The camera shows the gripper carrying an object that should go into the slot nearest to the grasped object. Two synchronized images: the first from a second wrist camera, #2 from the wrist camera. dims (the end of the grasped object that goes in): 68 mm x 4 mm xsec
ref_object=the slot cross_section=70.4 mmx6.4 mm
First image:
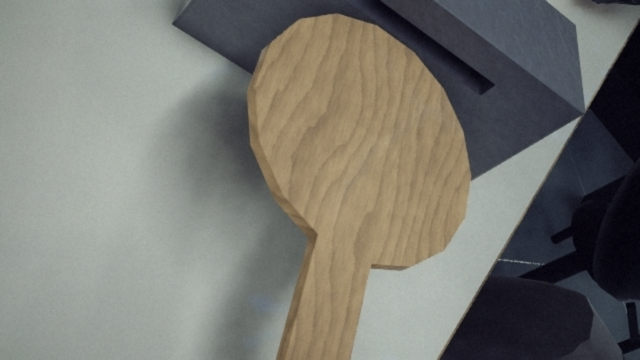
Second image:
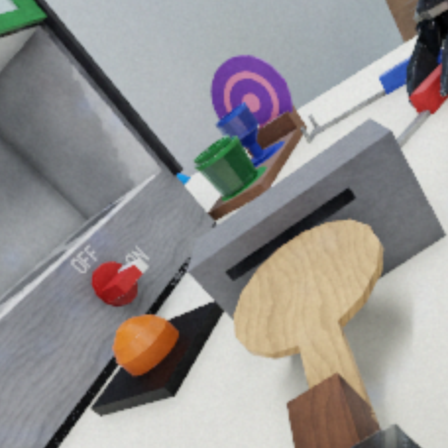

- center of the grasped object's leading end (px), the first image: [391, 41]
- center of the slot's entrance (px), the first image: [399, 26]
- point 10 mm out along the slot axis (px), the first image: [397, 50]
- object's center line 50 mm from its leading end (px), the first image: [355, 189]
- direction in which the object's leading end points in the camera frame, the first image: [0.22, -0.82, 0.53]
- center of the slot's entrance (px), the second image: [289, 235]
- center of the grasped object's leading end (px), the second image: [292, 243]
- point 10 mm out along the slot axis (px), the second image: [291, 243]
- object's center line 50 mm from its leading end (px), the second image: [311, 307]
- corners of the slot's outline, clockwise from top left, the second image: [224, 271], [349, 186], [356, 198], [233, 281]
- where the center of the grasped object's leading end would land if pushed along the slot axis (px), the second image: [291, 240]
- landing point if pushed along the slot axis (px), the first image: [392, 30]

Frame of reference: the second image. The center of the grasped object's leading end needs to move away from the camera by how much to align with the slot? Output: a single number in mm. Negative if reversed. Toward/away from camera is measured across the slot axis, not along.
-2.4

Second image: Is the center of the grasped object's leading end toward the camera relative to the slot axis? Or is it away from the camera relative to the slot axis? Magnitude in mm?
away, 2.4 mm

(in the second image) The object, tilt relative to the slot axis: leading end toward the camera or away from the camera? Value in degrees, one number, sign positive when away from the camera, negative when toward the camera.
-7

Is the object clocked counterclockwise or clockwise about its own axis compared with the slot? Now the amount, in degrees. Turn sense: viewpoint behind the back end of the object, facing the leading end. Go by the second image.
counterclockwise, 1 deg

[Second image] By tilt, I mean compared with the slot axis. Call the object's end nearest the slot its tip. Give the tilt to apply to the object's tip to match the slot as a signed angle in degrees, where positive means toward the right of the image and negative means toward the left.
+2°

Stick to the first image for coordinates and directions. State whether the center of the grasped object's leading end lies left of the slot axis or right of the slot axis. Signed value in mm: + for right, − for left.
-1.9

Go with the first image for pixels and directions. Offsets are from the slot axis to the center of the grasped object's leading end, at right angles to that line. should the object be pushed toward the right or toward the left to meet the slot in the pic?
toward the right
